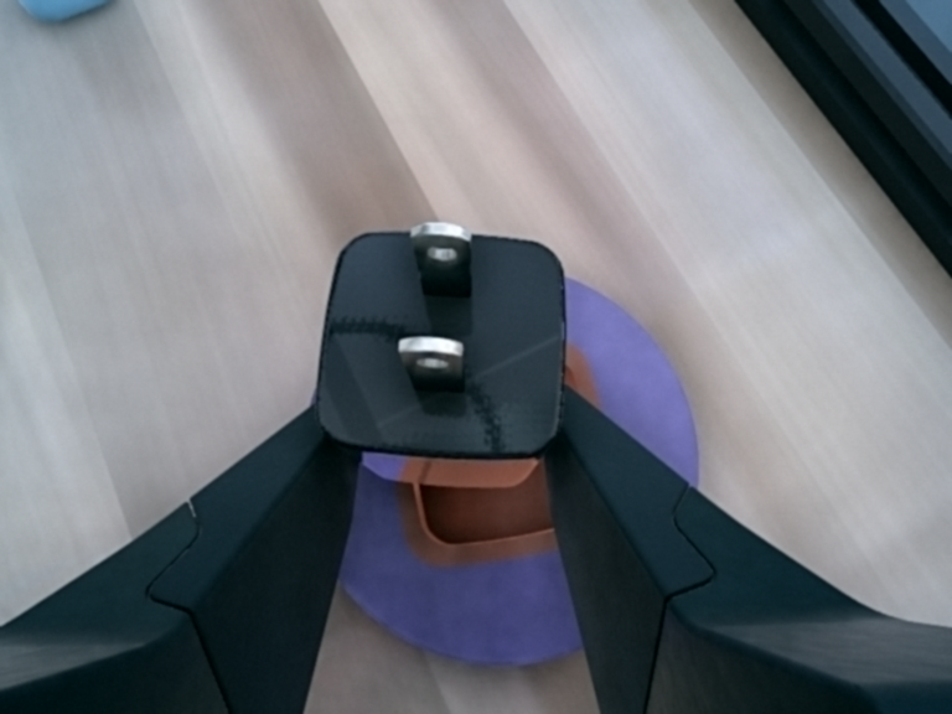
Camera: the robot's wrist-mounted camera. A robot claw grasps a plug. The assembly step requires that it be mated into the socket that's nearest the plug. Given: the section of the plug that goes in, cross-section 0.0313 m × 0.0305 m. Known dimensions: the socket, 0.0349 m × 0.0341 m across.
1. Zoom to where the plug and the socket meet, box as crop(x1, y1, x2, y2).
crop(250, 170, 710, 630)
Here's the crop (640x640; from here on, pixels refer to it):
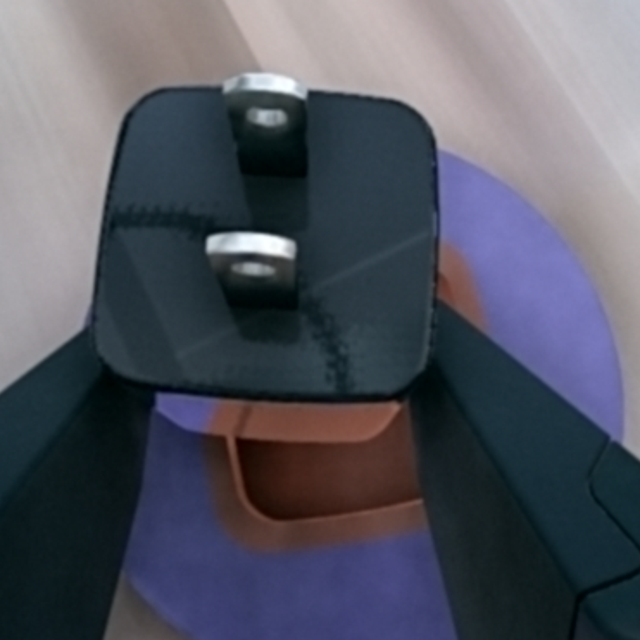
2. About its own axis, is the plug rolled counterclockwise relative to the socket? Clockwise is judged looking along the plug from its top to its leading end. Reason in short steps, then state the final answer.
Across its leading end, its midline runs from [168, 317] to [399, 333]
Matched to the socket, that would run from [168, 344] to [397, 307]
So it's rolled about 13° clockwise
=> No
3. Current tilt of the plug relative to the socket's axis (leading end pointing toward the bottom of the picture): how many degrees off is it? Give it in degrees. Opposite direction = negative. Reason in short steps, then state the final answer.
Leading end at [283, 325]
50 mm back along its center line: [260, 183]
If it were straight, that would be at [262, 197]
The difference has a component of 14.4 px toward the top of the picture
At about 12.14 px/mm, that's 14.4 / 12.14 = 1.2 mm
Its top leans asin(1.2 / 50) = 1° that way, so its leading end points toward the bottom of the picture
=> 1
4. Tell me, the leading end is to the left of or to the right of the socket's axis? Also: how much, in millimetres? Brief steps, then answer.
Leading end at [283, 325], socket at [347, 385]
Gap along the axis ≈ 4.9 mm
Pushed straight in, it lands at [284, 332]
Its miss has a component of 62.7 px left
Scale that way ≈ 7.2 px/mm
Offset = 62.7 / 7.2 = 8.7 mm
=> Left, 8.7 mm
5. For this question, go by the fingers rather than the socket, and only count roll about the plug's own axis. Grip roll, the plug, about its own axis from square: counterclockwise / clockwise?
Clockwise
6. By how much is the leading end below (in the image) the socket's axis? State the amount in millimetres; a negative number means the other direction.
-7.4
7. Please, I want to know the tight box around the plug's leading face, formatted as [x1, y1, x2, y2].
[154, 212, 404, 449]
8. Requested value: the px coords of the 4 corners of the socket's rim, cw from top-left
[206, 287], [446, 249], [498, 490], [239, 535]
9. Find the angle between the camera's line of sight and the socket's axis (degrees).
8°
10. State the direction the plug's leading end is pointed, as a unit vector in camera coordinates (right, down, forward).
[0.00, 0.29, 0.96]
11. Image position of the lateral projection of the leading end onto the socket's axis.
[349, 380]
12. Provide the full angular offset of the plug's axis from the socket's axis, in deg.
1°
